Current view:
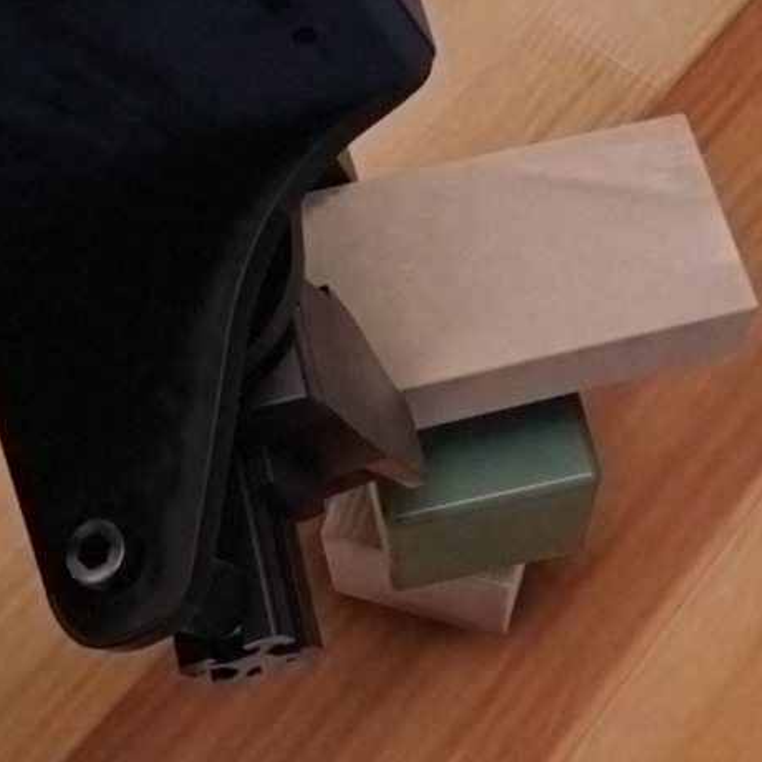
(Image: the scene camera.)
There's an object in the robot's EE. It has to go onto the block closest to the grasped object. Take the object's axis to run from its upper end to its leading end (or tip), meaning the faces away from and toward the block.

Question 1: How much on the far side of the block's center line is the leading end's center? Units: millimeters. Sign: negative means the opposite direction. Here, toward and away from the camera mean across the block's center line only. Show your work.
Leading end at [381, 330], block at [471, 405]
Gap along the axis ≈ 10.9 mm
Pushed straight on, it lands at [384, 366]
Its miss has a component of 43.0 px away from the camera
Scale that way ≈ 6.71 px/mm
Offset = 43.0 / 6.71 = 6.4 mm
Answer: 6.4
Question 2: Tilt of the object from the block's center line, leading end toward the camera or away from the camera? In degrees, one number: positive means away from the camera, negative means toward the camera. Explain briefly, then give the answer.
If it were straight, the object would be seen about 27° from end-on
It's seen about 26° from end-on
Its upper end leans 27 - 26 = 1° toward the camera, so its leading end points away from the camera
Answer: 1
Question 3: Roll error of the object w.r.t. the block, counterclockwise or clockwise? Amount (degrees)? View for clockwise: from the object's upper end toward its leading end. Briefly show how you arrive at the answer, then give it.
Across its leading end, its midline runs from [34, 409] to [706, 257]
Matched to the block, that would run from [33, 403] to [708, 262]
So it's rolled about 1° counterclockwise
Answer: 1° counterclockwise
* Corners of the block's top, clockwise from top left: [340, 334], [552, 289], [608, 480], [384, 531]
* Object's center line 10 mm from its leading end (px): [378, 296]
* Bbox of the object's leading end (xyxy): [20, 166, 742, 518]
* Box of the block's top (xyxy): [340, 289, 608, 531]
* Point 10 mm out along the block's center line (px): [472, 374]
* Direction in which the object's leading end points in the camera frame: [-0.03, 0.46, 0.89]
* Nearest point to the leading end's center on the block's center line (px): [472, 371]
